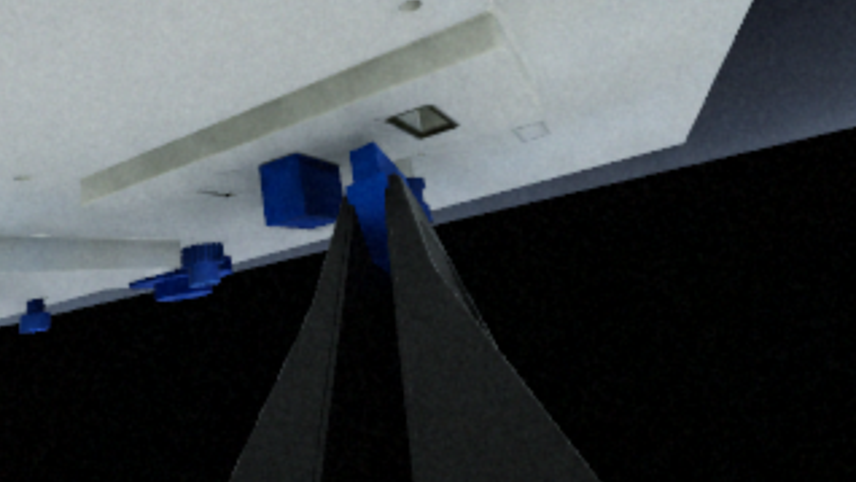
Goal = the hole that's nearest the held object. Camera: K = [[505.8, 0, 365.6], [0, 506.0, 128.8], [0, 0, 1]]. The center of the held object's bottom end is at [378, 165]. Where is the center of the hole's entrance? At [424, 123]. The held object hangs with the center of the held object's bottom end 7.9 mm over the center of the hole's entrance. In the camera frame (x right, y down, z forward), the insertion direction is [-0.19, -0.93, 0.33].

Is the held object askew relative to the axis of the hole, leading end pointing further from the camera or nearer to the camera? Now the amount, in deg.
22° further

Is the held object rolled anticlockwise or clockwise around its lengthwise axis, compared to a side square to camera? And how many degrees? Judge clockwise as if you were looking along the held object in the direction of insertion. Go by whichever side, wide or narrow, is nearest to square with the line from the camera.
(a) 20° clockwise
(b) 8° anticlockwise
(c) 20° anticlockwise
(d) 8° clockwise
c

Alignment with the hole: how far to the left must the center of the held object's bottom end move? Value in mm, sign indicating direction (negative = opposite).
-13

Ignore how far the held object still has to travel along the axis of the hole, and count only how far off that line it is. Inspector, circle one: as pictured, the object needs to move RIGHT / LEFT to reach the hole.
Right

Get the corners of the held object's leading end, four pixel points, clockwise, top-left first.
[348, 151], [373, 140], [406, 177], [383, 187]

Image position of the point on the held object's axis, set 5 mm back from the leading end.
[382, 182]

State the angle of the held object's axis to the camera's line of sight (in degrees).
53

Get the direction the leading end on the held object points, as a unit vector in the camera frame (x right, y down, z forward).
[-0.15, -0.74, 0.65]

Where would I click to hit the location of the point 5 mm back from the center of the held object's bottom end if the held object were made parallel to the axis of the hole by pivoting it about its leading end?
[382, 185]

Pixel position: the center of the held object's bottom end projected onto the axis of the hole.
[431, 153]

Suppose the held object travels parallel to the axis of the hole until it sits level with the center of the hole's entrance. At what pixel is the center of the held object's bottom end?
[372, 134]
